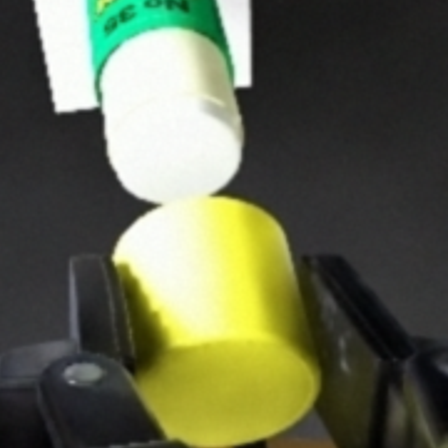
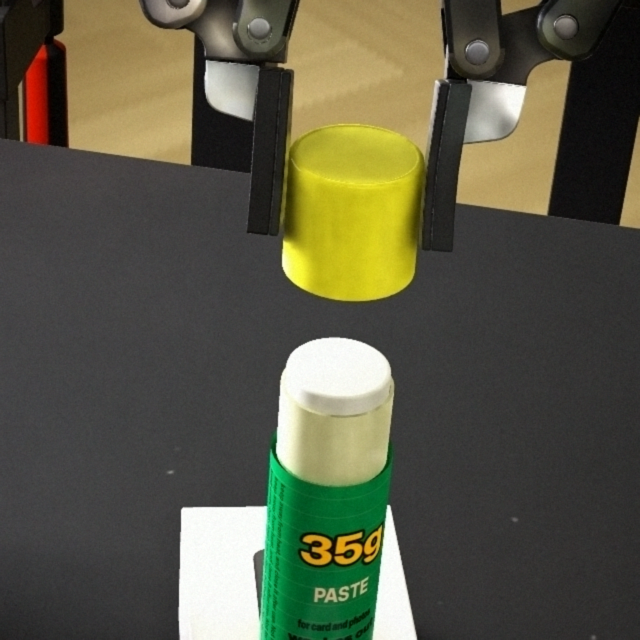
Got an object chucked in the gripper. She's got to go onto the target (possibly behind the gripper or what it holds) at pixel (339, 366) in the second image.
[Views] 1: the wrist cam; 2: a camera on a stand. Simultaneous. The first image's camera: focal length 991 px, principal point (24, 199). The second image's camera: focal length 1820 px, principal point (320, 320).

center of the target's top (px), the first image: (178, 162)
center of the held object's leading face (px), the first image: (199, 259)
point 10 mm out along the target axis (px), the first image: (185, 197)
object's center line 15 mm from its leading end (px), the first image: (211, 325)
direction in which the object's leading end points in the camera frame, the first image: [0.00, -0.69, 0.73]
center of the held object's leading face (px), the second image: (348, 266)
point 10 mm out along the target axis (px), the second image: (342, 331)
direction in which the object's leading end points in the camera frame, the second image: [-0.06, 0.84, 0.54]
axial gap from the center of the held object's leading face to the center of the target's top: 27.0 mm
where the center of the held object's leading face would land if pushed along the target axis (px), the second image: (340, 362)
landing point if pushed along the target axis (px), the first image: (180, 155)
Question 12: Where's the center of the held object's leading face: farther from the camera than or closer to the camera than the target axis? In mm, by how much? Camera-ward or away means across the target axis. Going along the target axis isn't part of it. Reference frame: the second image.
1.7 mm farther
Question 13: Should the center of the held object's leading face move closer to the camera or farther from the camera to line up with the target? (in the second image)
closer
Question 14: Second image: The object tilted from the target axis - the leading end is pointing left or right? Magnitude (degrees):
0°
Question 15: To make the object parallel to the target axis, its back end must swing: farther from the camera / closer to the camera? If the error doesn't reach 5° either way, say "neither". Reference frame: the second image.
neither
